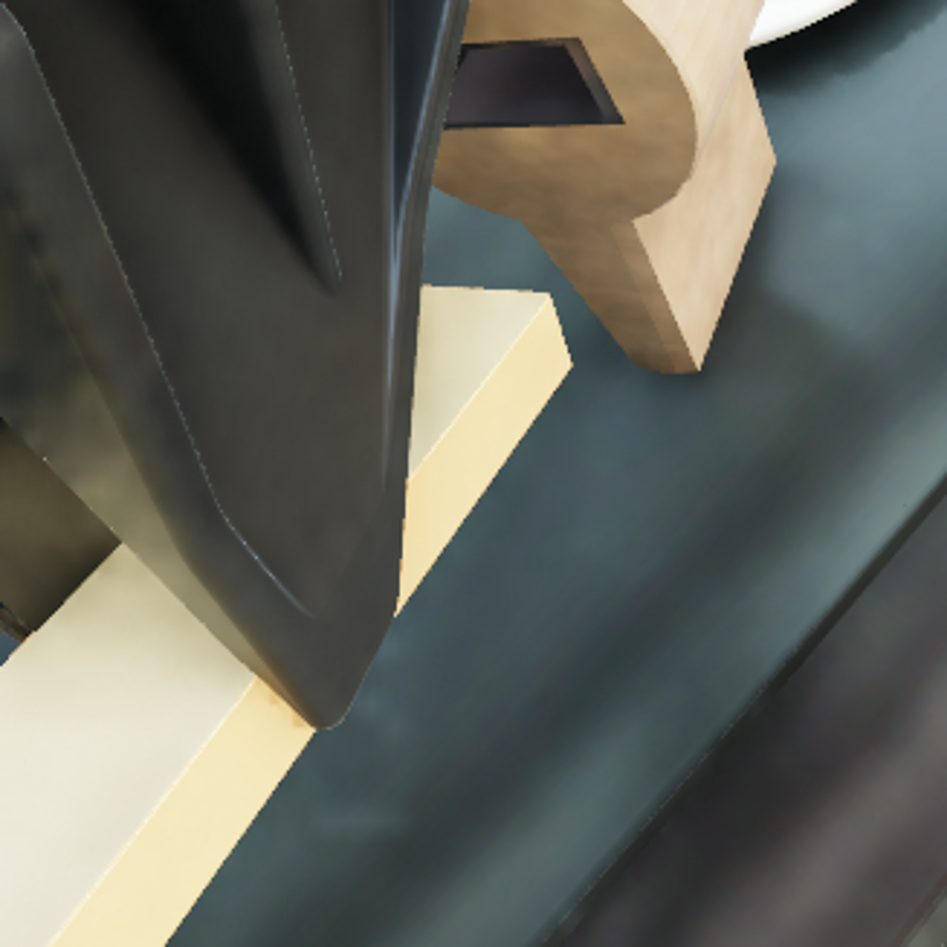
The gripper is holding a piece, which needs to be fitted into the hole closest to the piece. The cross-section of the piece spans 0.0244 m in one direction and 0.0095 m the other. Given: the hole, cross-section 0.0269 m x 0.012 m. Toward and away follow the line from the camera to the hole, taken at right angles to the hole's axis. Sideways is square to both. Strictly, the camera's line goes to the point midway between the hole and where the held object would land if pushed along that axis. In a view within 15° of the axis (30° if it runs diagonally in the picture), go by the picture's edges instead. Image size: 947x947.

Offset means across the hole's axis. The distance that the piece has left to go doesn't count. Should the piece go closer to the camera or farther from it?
Closer
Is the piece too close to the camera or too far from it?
Too far
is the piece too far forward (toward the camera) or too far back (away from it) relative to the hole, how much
too far back, 4 mm
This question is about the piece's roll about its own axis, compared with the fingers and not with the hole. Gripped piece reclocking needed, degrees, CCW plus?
+2°
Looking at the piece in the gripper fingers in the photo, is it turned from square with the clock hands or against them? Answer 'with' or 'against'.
with
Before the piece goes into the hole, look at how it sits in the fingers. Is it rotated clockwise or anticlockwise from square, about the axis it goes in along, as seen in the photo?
It's rotated clockwise from square.
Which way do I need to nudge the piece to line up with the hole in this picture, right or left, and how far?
Left, 11 mm
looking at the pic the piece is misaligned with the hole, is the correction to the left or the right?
to the left
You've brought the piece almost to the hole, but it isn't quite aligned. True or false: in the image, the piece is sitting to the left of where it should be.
False
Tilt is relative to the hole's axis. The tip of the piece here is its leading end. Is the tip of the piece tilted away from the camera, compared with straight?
Yes
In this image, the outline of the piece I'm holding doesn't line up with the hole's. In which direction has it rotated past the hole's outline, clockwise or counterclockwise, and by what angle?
Clockwise, 2°.
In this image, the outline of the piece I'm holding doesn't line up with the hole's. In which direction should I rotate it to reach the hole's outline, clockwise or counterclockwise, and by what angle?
Counterclockwise, 2°.
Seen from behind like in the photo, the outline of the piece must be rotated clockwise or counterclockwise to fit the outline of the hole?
counterclockwise
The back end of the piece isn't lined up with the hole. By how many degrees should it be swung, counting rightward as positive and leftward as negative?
+10°
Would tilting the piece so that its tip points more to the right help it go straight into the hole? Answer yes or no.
no
